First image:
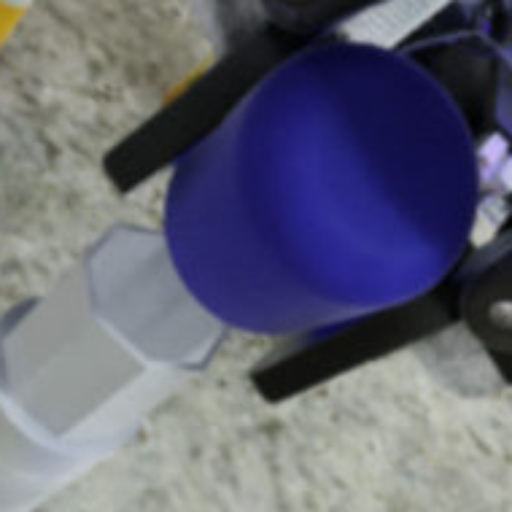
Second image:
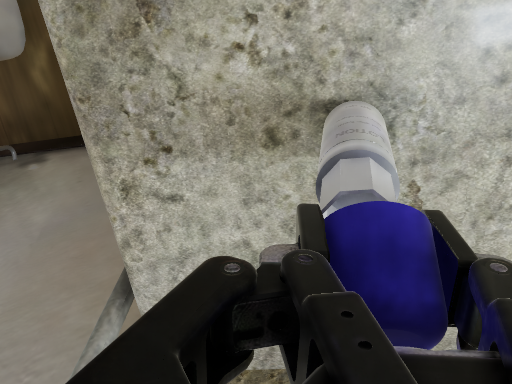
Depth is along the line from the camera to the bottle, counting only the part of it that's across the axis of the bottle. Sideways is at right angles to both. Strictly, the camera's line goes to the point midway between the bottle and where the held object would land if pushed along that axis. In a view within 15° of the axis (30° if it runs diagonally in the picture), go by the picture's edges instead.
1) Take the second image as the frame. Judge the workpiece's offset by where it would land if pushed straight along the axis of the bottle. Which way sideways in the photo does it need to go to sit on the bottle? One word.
left

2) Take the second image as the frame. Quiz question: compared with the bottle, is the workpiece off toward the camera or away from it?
Toward it

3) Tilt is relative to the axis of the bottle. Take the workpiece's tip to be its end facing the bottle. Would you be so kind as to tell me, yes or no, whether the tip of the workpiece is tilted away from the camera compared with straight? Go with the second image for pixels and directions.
No

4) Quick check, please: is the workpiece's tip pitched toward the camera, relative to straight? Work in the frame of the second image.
Yes
